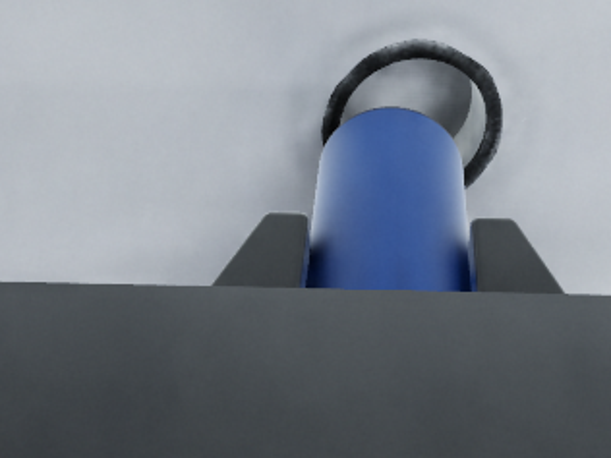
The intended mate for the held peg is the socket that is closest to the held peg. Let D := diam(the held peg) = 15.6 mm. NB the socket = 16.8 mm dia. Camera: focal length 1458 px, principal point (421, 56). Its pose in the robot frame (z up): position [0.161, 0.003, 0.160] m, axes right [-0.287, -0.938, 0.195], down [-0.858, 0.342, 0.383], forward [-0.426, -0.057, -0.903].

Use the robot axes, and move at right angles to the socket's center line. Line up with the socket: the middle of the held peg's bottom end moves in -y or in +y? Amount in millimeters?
-y, 4.1 mm

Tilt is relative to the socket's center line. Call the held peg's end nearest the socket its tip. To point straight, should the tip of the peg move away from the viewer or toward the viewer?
toward

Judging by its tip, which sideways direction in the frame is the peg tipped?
Right

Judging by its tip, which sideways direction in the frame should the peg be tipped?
Left

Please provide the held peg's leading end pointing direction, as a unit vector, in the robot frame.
[-0.08, -0.17, -0.98]

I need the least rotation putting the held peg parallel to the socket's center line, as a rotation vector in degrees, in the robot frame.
[10, -4, 0]

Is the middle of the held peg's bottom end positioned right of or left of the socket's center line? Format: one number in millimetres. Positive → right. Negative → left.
-4.1

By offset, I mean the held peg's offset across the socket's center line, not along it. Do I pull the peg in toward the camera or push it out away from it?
Pull it in toward the camera, 0.6 mm.

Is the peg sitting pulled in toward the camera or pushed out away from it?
Pushed out away from the camera, 0.6 mm.
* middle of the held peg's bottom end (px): (391, 170)
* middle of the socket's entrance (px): (413, 128)
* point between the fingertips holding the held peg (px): (378, 256)
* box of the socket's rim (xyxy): [339, 58, 487, 195]
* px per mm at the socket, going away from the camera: 7.9
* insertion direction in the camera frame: [-0.19, -0.38, 0.90]
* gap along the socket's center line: 5.8 mm
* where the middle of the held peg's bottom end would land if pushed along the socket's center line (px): (381, 146)
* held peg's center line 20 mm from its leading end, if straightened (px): (427, 264)
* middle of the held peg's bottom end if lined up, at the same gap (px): (424, 151)
